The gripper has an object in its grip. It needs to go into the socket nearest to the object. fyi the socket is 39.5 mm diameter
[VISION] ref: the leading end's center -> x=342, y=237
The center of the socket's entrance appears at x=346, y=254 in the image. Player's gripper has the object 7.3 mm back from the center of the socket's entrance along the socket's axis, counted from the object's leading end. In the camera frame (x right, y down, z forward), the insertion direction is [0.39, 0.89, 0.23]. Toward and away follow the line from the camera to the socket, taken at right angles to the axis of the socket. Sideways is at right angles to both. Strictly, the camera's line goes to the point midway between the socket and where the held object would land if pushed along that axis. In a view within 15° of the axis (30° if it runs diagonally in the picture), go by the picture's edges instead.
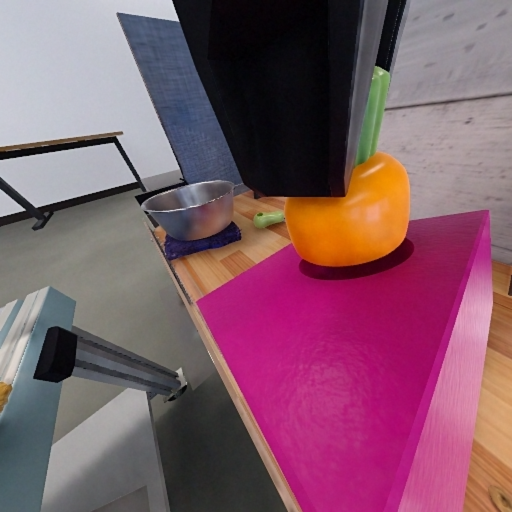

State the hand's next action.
Tilt the object's tail end 4 deg left and 14 deg away from the camera, pivoting on its leading end. Shift the object 1 mm towards the camera. Then push it straight in.
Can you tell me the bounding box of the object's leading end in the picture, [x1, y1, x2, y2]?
[296, 213, 406, 268]
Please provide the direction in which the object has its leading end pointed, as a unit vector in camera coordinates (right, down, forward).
[0.42, 0.78, 0.46]
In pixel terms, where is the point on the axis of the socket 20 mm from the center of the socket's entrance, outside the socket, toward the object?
x=332, y=206
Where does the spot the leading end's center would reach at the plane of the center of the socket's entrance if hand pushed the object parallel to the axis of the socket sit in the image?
x=346, y=253
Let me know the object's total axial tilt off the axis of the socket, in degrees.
15
